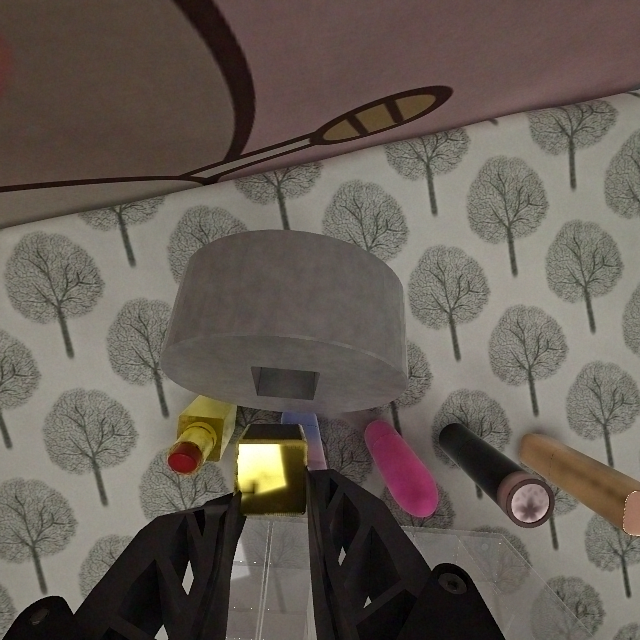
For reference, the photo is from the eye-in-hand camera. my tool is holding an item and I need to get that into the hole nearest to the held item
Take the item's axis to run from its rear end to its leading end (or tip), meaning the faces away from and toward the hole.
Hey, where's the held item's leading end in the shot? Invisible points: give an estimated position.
[273, 430]
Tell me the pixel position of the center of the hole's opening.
[285, 385]
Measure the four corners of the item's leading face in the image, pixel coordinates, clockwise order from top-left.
[247, 423], [302, 424], [308, 440], [235, 440]
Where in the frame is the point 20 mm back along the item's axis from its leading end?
[271, 492]
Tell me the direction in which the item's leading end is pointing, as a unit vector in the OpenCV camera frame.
[0.03, -0.99, 0.13]
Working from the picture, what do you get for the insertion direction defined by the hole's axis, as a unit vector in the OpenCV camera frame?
[0.06, -0.89, 0.46]
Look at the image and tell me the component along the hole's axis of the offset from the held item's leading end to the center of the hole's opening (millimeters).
16.3 mm
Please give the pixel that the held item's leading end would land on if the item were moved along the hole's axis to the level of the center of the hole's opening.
[279, 384]
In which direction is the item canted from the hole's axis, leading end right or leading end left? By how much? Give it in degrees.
Left, 4°
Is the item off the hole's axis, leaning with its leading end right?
No
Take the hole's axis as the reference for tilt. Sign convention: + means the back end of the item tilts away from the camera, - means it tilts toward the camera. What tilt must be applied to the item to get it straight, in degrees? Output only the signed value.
-19
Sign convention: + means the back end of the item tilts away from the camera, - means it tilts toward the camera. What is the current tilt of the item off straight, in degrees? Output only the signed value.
+19
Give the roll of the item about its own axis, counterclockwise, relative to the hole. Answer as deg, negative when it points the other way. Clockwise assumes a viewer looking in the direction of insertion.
-2
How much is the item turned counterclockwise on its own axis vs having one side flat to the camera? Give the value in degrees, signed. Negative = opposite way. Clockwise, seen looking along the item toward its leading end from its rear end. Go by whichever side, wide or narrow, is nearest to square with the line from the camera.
1
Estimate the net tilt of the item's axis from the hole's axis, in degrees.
20°
